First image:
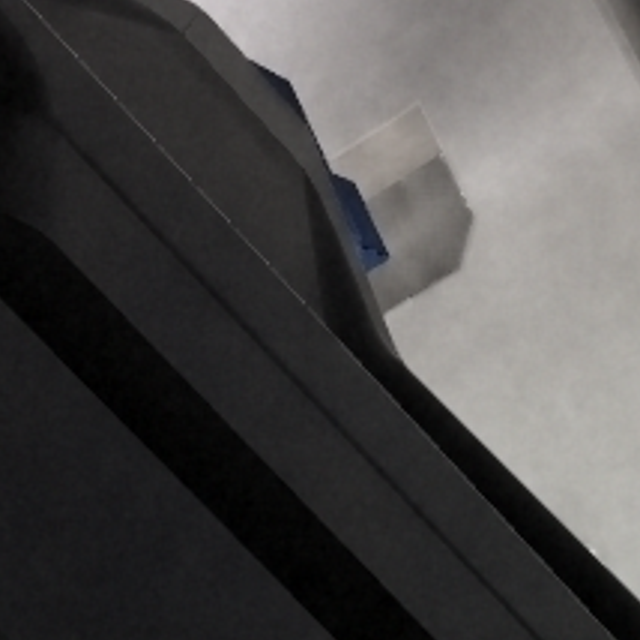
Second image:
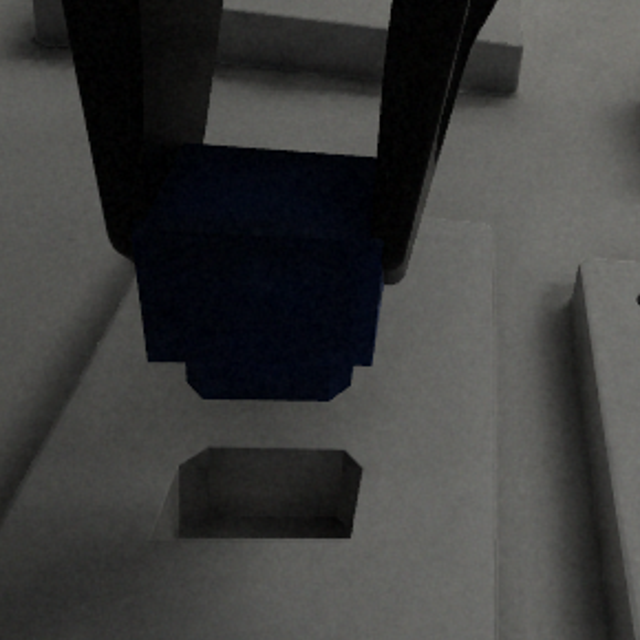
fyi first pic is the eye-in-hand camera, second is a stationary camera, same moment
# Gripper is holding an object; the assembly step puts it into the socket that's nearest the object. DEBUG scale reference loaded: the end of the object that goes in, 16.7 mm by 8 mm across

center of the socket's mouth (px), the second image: (265, 491)

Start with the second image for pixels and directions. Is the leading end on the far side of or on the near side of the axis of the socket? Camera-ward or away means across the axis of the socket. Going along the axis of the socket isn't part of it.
far side

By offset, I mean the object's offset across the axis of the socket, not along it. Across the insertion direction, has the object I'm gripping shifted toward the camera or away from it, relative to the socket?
It has shifted away from the camera.

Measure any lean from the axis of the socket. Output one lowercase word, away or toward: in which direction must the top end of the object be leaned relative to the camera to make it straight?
away
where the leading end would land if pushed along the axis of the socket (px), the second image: (270, 462)
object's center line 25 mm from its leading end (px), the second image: (273, 196)

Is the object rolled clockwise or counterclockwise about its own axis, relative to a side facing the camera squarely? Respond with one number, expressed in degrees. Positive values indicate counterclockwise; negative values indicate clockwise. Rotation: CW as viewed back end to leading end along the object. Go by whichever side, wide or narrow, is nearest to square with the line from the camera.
-11
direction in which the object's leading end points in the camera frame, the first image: [0.59, 0.24, 0.77]
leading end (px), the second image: (273, 370)
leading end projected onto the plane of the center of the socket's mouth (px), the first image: (360, 295)

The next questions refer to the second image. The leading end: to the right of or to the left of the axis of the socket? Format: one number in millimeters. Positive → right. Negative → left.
0.4
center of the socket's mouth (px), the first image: (334, 249)
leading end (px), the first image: (263, 272)

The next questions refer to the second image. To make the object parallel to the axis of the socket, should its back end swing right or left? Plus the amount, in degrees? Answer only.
right, 1 degree
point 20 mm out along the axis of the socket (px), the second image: (269, 358)

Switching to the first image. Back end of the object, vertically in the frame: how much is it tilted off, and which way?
5°, up

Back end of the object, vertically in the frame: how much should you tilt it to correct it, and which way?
5°, down

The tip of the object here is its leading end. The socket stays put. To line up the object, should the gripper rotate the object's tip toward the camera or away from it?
Rotate the tip 4° away from the camera.

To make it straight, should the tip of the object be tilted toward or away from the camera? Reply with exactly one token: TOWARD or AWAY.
AWAY
